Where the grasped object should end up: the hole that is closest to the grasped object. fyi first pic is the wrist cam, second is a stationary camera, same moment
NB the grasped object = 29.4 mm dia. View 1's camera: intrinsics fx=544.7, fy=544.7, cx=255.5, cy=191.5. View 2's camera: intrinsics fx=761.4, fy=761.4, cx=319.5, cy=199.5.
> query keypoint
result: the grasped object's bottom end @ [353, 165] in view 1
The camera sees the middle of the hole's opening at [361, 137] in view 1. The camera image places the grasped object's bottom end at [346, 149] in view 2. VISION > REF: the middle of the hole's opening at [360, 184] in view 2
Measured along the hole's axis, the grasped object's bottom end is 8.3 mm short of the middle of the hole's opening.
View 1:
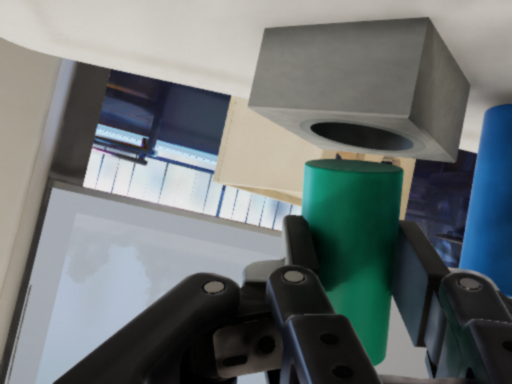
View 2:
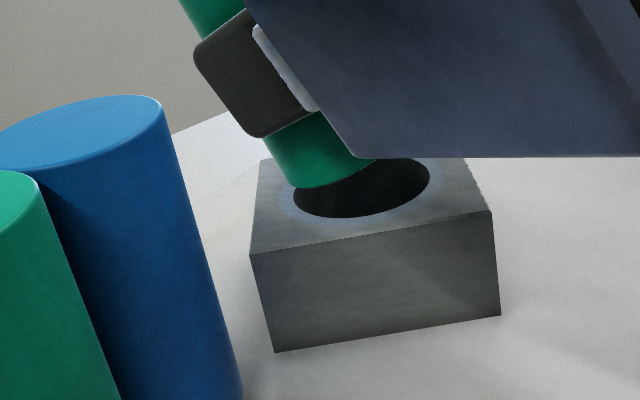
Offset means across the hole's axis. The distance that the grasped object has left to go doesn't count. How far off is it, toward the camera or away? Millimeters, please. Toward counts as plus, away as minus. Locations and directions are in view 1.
-2 mm
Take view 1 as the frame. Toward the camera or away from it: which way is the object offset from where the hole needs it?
Away
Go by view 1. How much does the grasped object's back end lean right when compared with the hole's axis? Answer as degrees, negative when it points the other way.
7
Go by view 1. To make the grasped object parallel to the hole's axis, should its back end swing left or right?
left
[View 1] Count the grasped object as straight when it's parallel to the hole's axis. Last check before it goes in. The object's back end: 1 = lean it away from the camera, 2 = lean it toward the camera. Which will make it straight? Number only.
2
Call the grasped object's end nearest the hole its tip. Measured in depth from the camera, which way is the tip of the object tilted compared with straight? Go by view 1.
Toward the camera
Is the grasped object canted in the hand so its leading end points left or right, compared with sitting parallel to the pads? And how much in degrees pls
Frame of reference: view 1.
0°
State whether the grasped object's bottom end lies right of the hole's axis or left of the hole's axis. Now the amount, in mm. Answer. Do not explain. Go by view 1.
left, 1 mm
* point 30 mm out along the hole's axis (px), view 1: [341, 236]
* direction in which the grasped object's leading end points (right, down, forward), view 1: [0.05, -0.98, -0.18]
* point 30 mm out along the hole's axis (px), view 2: [337, 54]
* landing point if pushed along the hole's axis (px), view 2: [352, 183]
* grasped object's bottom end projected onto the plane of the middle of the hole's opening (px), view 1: [358, 138]
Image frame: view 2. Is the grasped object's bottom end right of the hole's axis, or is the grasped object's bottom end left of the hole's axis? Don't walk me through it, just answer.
left
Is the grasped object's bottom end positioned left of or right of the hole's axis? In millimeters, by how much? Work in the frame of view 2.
left, 2 mm
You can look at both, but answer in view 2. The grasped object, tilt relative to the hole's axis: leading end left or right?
right
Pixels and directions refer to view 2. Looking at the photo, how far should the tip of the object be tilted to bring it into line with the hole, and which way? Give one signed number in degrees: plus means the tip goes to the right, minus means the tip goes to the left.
-17°
